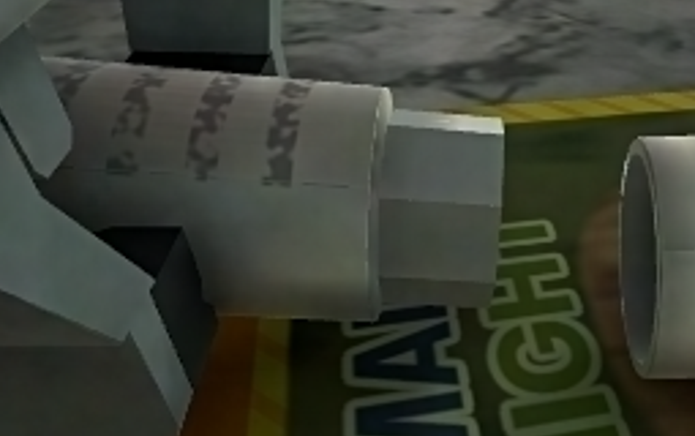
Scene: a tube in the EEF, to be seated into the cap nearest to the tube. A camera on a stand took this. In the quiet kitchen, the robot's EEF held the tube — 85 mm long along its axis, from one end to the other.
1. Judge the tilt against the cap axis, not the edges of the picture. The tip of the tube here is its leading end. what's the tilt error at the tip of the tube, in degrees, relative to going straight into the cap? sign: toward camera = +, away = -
-5°
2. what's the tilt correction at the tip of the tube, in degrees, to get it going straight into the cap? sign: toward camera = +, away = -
+5°
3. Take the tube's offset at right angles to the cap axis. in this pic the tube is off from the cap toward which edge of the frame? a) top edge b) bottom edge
a
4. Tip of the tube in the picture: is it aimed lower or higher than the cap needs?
lower
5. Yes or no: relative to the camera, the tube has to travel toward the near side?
Yes
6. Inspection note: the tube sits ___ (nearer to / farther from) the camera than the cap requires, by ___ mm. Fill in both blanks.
Farther from, 4.9 mm
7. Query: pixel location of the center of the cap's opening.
(635, 258)
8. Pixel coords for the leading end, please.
(496, 213)
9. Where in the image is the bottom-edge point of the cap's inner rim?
(637, 362)
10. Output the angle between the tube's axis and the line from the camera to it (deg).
87 degrees
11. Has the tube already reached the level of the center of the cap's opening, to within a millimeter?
No
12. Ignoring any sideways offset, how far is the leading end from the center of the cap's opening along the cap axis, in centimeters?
1.68 cm
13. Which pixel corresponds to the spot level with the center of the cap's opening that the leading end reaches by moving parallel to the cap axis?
(628, 210)
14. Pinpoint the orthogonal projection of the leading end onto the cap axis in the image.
(496, 261)
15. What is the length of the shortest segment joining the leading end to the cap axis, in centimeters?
0.77 cm
